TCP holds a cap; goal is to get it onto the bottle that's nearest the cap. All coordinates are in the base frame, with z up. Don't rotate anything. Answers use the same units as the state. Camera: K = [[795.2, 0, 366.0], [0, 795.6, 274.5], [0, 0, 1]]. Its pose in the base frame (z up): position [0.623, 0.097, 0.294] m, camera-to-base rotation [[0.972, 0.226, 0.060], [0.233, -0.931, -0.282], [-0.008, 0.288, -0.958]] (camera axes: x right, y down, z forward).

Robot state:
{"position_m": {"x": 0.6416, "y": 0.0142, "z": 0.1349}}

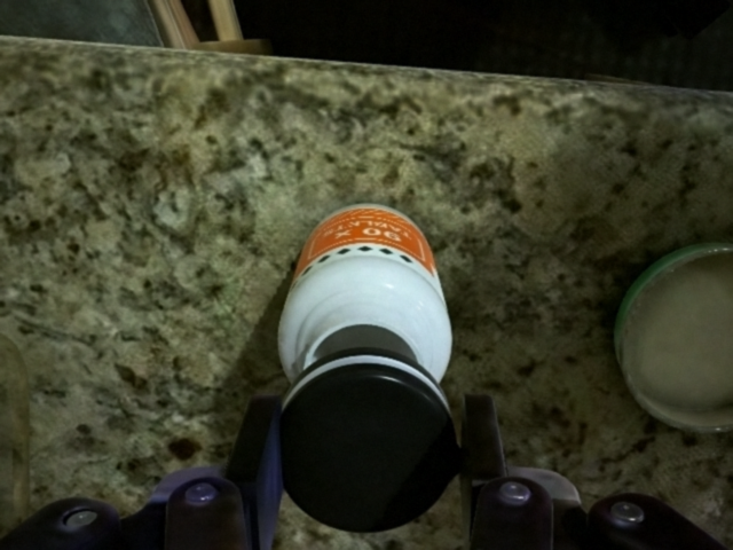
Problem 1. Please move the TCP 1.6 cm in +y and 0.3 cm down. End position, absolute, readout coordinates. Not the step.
{"x": 0.6416, "y": 0.0302, "z": 0.1319}
